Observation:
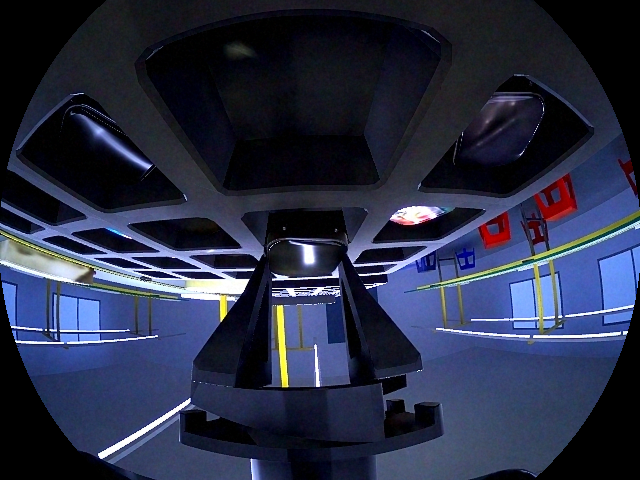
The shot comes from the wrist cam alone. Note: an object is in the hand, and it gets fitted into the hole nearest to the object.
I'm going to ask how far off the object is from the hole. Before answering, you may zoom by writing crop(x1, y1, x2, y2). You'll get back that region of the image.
crop(190, 120, 430, 360)
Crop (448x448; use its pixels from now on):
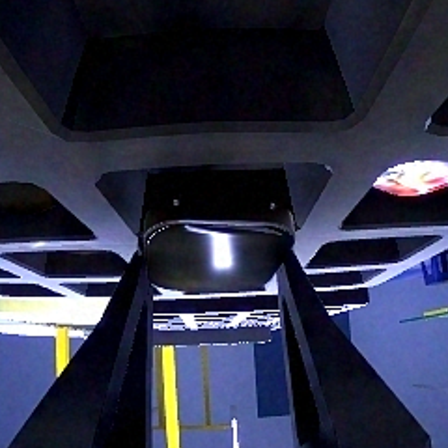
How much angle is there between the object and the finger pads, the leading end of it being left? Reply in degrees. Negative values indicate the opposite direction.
0
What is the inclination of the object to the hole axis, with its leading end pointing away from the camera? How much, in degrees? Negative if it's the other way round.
+11
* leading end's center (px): (213, 230)
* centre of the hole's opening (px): (215, 209)
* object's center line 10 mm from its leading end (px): (214, 260)
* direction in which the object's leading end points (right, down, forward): [-0.06, -0.88, 0.47]
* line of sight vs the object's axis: 63°
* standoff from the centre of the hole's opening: 6.6 mm
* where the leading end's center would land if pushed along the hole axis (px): (212, 209)
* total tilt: 11°
